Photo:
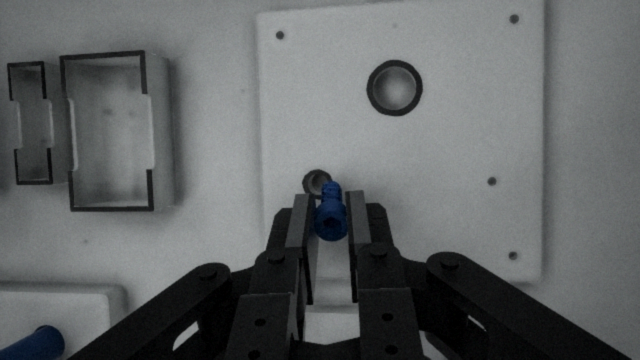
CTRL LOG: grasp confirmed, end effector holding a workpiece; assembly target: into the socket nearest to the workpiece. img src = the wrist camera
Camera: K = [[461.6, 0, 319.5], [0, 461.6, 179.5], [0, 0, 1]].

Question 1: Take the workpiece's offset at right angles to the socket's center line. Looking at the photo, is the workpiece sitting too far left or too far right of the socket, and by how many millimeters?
Too far right, 6.2 mm
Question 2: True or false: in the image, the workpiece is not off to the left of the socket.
True
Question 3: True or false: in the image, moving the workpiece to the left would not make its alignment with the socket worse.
True
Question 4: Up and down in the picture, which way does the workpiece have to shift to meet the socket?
Up
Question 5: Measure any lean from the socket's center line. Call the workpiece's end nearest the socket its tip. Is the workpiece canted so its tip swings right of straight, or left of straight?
Left
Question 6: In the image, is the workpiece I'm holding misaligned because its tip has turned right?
No
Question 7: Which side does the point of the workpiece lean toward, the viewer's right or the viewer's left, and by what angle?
The viewer's left, 7.5°
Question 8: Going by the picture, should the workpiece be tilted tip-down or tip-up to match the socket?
tip-down
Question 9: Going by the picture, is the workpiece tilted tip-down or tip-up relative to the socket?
tip-up
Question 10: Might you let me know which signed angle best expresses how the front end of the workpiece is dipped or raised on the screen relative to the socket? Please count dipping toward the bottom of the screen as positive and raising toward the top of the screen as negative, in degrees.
-20.3°
